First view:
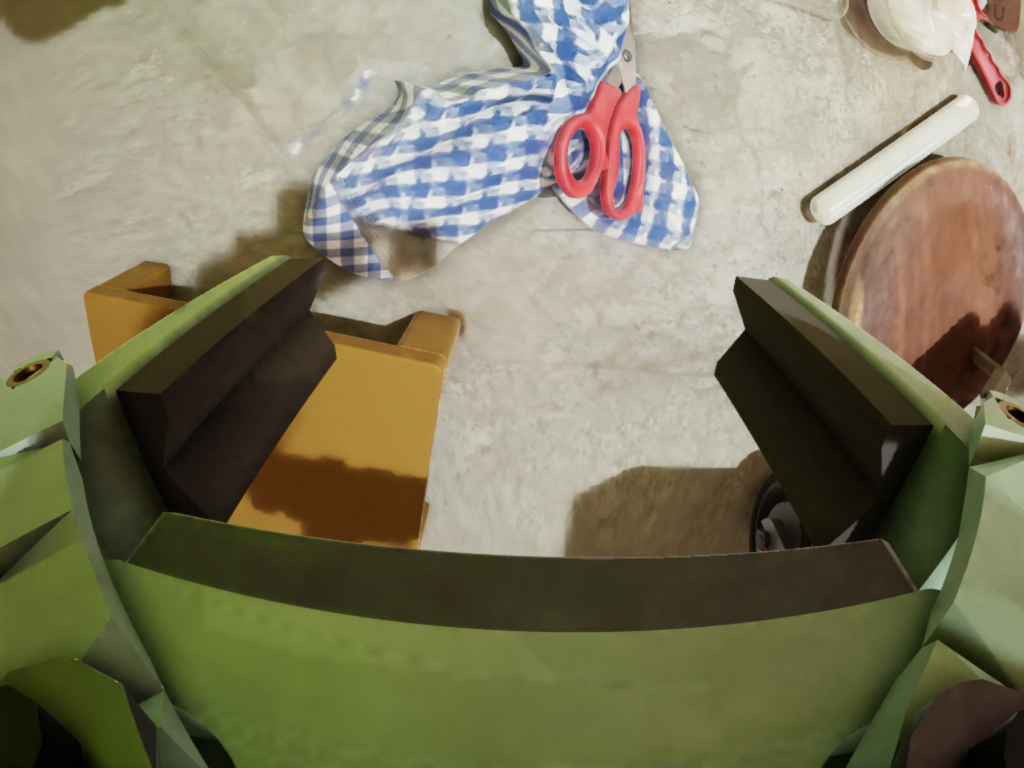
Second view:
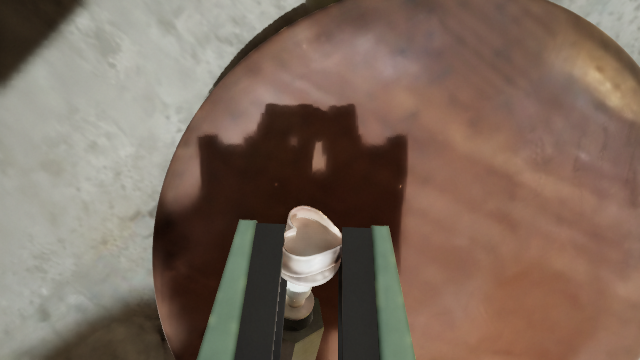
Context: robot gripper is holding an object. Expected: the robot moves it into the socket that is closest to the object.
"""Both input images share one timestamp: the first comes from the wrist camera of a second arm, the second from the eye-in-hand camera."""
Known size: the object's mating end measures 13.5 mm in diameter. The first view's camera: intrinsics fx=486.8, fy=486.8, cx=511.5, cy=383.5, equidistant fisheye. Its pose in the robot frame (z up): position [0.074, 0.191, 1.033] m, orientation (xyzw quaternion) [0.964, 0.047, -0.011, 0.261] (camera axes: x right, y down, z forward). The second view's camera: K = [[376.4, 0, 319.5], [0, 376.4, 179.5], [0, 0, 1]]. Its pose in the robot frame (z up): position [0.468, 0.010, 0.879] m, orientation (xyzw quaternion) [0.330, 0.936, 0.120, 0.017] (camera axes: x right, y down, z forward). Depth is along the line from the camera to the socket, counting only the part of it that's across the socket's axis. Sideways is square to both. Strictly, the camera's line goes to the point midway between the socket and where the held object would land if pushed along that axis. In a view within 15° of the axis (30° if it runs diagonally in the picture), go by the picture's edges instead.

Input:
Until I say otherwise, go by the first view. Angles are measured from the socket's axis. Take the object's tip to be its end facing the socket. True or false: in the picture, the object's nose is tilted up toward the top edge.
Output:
True
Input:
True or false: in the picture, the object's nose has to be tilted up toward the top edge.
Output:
False
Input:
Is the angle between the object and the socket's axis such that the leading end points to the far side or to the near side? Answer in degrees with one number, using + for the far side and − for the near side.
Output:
7
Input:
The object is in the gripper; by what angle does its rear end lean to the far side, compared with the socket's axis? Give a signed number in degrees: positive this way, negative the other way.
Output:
-7
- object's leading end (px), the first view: (986,402)
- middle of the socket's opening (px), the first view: (988,399)
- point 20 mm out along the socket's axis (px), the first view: (979,412)
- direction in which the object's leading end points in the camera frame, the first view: [0.69, -0.70, 0.20]
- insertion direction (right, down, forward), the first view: [0.77, -0.63, -0.06]
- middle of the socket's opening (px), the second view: (291,312)
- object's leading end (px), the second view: (294,301)
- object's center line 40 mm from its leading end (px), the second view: (310,236)
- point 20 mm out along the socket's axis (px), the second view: (299,271)
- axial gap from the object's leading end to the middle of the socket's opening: 5 mm
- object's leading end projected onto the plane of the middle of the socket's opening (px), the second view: (291,312)
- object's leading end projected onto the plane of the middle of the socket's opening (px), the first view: (988,398)
